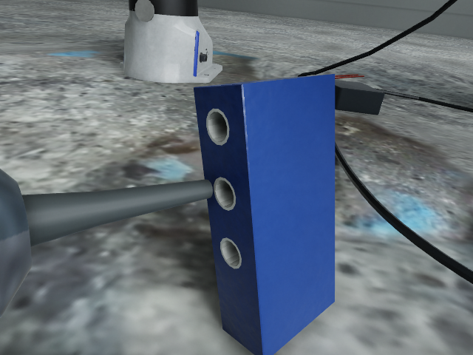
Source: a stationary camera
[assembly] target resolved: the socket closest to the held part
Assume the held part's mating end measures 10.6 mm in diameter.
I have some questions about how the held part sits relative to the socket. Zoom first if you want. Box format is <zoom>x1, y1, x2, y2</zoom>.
<zoom>130, 120, 260, 250</zoom>
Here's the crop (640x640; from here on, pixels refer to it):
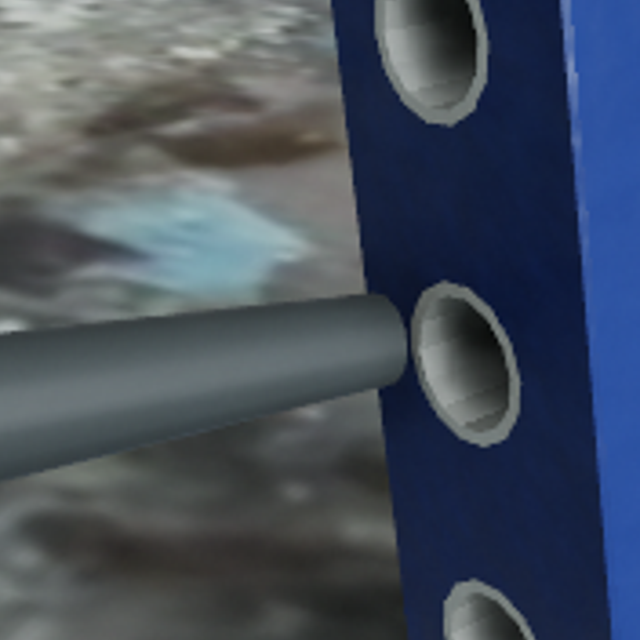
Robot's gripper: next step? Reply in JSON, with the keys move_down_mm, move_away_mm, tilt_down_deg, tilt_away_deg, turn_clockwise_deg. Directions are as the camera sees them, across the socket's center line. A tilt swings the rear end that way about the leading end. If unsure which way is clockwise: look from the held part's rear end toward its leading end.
{"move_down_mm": 4.1, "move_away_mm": -5.3, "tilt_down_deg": 7, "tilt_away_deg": 1, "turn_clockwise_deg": 0}
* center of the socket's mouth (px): (463, 364)
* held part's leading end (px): (380, 339)
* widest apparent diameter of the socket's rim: 142 px
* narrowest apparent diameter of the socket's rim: 80 px
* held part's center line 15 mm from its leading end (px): (213, 369)
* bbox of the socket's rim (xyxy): [419, 295, 510, 432]
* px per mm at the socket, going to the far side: 7.3
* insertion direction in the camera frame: [0.75, -0.26, 0.61]
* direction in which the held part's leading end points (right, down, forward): [0.77, -0.13, 0.62]
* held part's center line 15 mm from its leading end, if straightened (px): (219, 395)
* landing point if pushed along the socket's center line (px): (411, 328)
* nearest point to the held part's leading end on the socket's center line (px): (432, 376)
